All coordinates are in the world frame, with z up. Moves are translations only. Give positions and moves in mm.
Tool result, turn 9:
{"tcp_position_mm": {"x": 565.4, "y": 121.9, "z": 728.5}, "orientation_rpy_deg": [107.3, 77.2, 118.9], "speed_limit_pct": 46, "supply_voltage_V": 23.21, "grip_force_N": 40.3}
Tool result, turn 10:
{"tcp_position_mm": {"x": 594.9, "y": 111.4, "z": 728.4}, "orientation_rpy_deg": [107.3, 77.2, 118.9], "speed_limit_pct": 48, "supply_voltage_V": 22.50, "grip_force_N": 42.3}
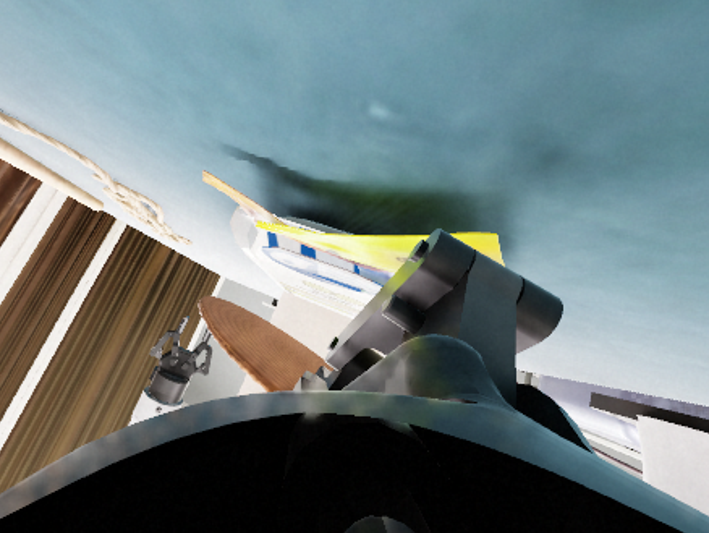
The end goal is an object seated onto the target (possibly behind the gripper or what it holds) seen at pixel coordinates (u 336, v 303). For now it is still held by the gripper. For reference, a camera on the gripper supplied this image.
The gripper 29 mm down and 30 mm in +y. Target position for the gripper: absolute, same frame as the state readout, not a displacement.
{"x": 594.9, "y": 141.4, "z": 699.4}
